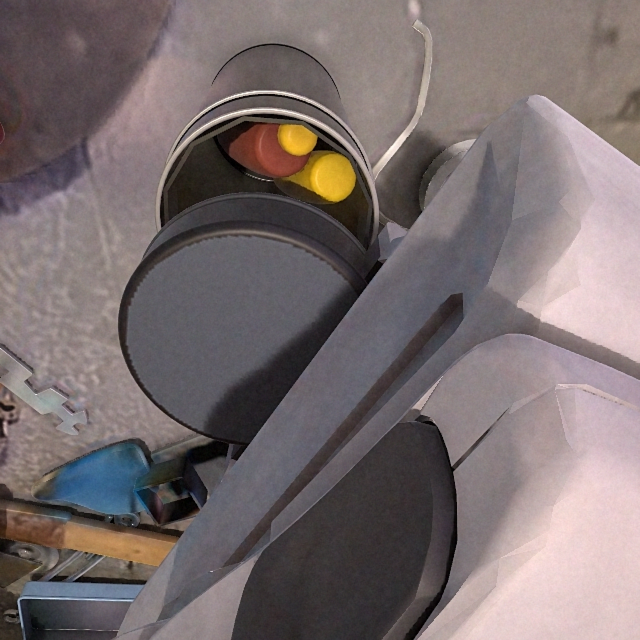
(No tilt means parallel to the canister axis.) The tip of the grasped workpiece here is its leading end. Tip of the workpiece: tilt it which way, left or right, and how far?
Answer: 5° to the left

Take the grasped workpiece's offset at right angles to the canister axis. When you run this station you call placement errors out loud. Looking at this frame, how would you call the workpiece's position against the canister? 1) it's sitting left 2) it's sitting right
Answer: 1

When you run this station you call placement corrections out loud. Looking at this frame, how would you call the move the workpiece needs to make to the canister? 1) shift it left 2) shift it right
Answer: 2

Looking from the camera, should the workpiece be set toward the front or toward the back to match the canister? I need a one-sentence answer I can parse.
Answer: It should be set toward the front.

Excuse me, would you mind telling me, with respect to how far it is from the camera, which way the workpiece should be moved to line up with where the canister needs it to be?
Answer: Nearer the camera

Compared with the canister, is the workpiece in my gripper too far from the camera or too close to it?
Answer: It's too far from the camera.
